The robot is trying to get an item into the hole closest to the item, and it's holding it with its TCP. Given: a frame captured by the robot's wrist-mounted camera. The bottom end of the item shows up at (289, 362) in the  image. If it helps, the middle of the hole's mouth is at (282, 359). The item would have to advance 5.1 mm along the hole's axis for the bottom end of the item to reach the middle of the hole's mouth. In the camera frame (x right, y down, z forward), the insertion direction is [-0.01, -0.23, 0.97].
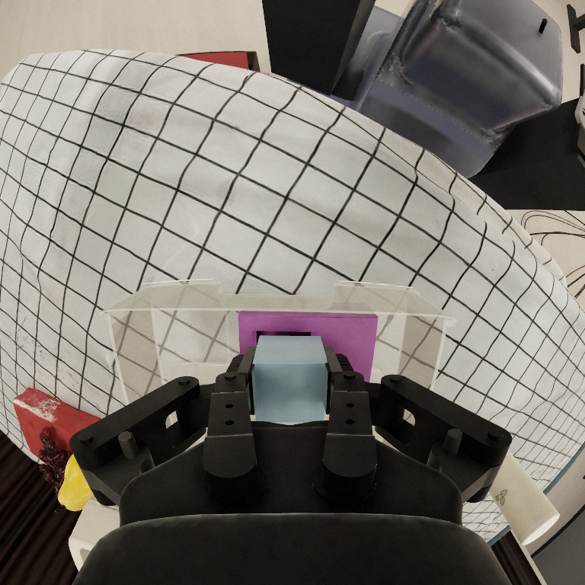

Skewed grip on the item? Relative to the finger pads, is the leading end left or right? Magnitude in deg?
0°
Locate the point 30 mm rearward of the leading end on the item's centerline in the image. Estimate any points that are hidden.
(290, 389)
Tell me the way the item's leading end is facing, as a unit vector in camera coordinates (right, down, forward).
[-0.01, -0.22, 0.97]
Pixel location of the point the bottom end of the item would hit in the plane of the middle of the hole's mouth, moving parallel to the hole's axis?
(289, 358)
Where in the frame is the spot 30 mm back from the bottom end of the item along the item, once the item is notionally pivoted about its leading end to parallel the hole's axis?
(289, 390)
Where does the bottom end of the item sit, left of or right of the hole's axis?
Right
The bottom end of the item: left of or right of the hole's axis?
Right
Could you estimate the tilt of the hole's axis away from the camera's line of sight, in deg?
27°
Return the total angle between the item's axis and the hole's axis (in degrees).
1°
